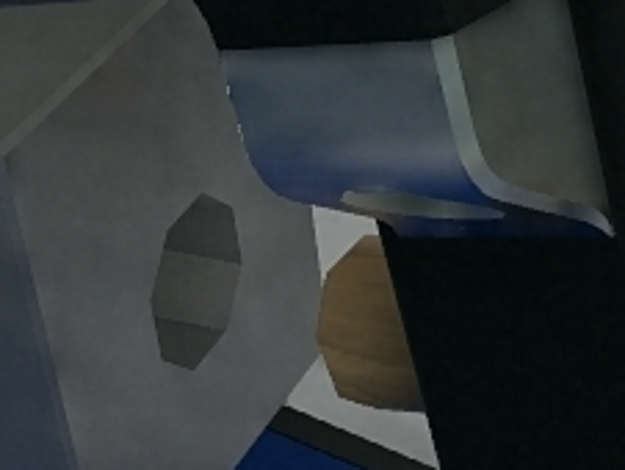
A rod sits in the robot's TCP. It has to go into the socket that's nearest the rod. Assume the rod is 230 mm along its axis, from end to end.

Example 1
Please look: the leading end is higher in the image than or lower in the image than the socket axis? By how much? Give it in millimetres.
0 mm
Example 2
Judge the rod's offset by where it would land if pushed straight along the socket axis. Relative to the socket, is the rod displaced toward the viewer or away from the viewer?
Toward the viewer
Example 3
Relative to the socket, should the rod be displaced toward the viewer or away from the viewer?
Away from the viewer
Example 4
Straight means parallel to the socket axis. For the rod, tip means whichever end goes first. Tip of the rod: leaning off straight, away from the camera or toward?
Away
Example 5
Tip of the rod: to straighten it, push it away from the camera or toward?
Toward
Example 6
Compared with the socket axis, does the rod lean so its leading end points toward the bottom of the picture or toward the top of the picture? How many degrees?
Down, 6°
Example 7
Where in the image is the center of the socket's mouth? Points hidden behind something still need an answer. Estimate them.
x=197, y=282
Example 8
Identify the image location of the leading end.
x=362, y=322
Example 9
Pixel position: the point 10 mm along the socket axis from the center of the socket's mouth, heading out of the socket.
x=316, y=307
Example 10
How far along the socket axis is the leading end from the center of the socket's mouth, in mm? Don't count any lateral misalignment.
15 mm
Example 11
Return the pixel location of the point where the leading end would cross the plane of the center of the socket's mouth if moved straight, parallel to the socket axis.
x=177, y=283
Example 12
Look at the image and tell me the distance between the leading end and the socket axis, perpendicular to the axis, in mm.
3 mm
